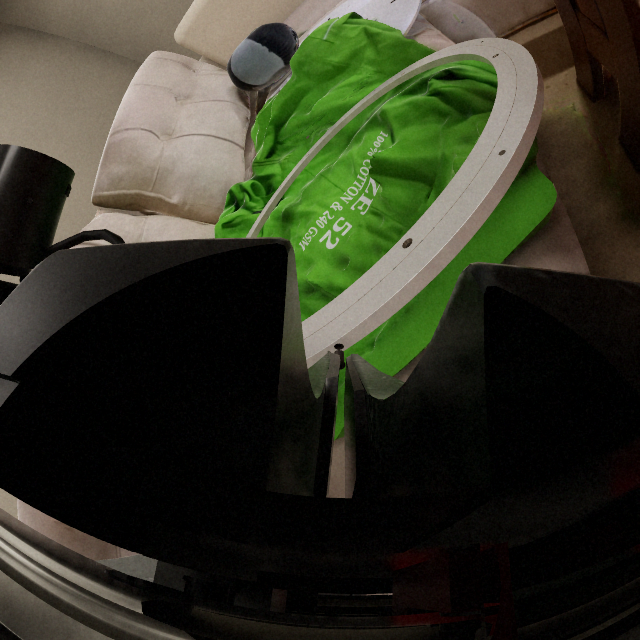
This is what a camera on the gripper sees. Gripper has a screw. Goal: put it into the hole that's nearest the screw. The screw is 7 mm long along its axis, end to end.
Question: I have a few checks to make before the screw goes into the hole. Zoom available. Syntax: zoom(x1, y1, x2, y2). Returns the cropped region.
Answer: zoom(290, 280, 390, 380)
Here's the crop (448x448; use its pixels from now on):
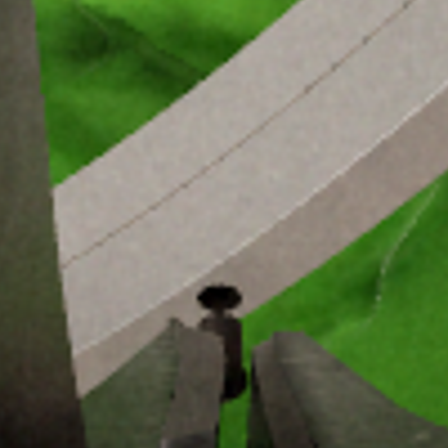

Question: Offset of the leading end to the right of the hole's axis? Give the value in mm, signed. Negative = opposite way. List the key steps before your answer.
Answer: Leading end at (219, 326), hole at (219, 298)
Gap along the axis ≈ 8.4 mm
Pushed straight in, it lands at (218, 258)
Its miss has a component of 0.6 px left
Scale that way ≈ 10.2 px/mm
Offset = 0.6 / 10.2 = 0.1 mm
Final answer: -0.1

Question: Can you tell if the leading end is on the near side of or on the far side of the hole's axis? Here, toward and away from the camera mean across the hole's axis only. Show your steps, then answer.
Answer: Leading end at (219, 326), hole at (219, 298)
Gap along the axis ≈ 8.4 mm
Pushed straight in, it lands at (218, 258)
Its miss has a component of 40.1 px to the near side
Scale that way ≈ 6.55 px/mm
Offset = 40.1 / 6.55 = 6.1 mm
Final answer: Near side
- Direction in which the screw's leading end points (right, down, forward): [0.02, -0.75, 0.66]
